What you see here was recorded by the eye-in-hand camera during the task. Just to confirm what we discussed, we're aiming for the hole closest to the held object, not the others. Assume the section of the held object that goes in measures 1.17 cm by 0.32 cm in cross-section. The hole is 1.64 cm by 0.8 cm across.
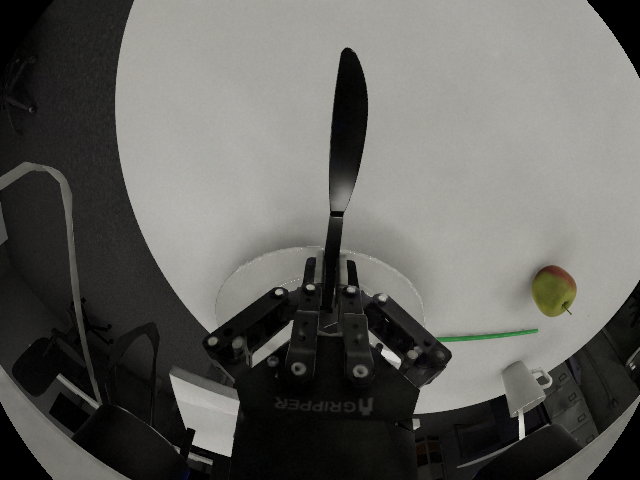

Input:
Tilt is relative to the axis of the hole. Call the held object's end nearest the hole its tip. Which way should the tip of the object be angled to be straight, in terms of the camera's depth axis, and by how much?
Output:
Toward the camera, 14°
